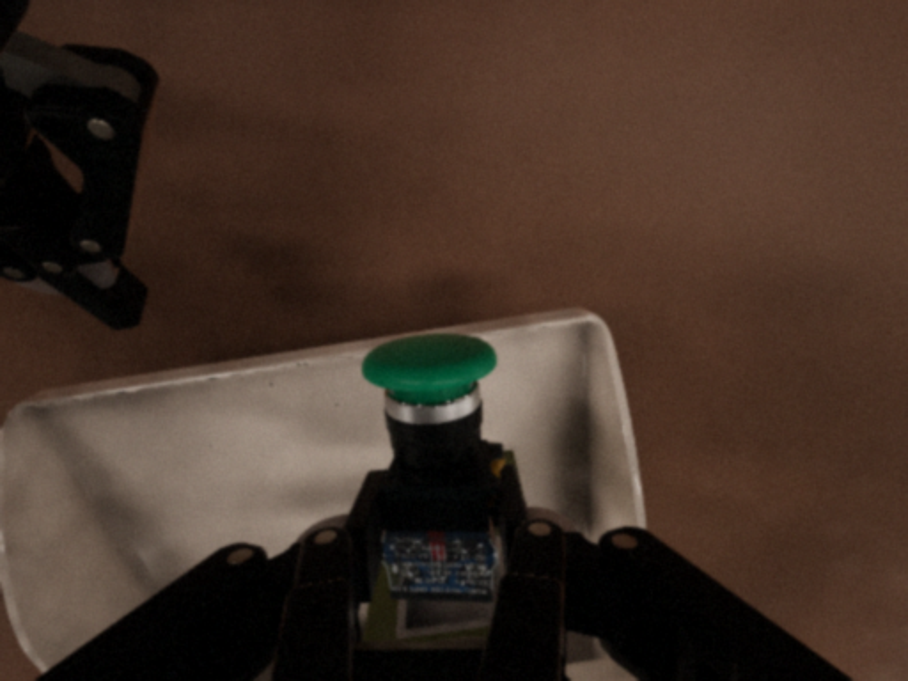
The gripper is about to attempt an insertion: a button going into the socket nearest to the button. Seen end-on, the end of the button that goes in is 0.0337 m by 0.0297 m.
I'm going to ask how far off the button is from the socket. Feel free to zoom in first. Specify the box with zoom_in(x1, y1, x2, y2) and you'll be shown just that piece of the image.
zoom_in(170, 161, 690, 681)
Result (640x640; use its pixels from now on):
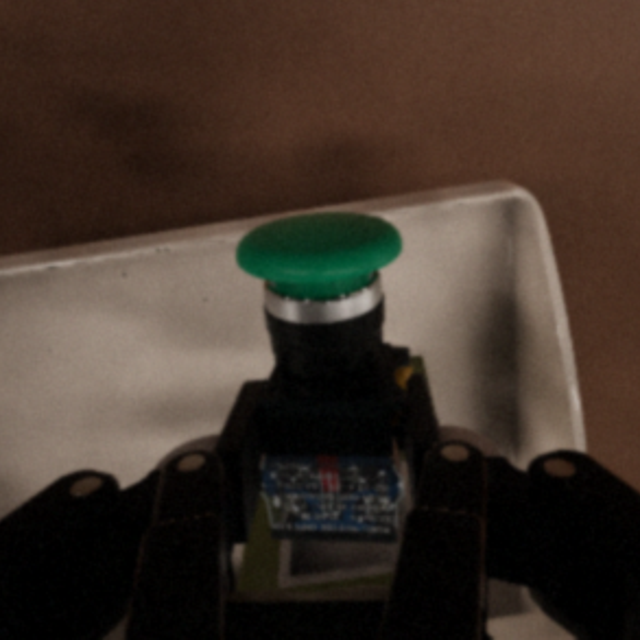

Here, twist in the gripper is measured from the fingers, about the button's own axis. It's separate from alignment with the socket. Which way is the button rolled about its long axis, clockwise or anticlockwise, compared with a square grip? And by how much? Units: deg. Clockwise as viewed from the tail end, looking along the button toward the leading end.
clockwise, 6°

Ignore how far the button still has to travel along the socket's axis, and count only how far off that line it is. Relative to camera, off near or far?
Near

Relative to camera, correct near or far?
Far

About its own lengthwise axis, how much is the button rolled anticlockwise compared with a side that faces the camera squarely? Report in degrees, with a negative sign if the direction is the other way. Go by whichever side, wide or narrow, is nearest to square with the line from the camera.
-11

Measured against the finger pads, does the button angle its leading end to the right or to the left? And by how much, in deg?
0°

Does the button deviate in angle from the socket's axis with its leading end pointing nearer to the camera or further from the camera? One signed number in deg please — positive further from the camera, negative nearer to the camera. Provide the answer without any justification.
-8

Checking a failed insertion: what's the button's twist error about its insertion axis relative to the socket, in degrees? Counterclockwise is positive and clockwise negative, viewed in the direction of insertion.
-7°

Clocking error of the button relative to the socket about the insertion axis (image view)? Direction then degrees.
CW 7 deg

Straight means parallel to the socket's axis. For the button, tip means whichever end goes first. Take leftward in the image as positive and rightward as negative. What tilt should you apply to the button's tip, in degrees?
-7°

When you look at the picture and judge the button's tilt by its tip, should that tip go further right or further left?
The tip should go further right.
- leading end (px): (340, 499)
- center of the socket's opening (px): (349, 518)
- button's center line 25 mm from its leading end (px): (334, 421)
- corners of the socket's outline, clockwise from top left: (294, 484), (400, 468), (413, 559), (289, 577)
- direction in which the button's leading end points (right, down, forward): [0.07, 0.96, 0.27]
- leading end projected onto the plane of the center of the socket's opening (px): (351, 544)
